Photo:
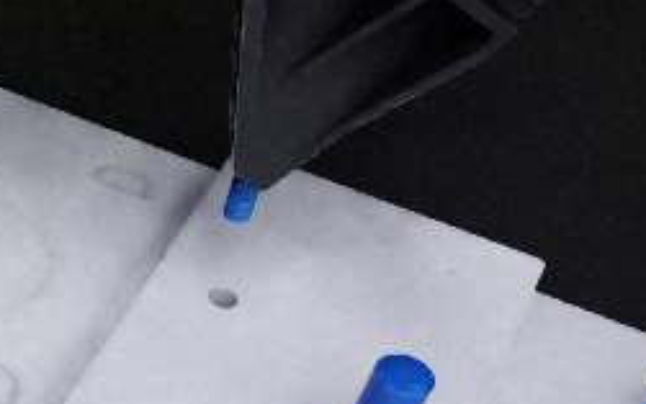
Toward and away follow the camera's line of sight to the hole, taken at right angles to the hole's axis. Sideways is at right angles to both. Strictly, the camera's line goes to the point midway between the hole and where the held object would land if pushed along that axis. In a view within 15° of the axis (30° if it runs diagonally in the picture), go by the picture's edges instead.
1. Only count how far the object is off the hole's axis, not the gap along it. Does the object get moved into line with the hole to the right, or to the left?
right
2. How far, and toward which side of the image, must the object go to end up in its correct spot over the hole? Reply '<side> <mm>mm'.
right 5mm
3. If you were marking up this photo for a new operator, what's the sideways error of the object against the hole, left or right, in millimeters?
Left, 5 mm
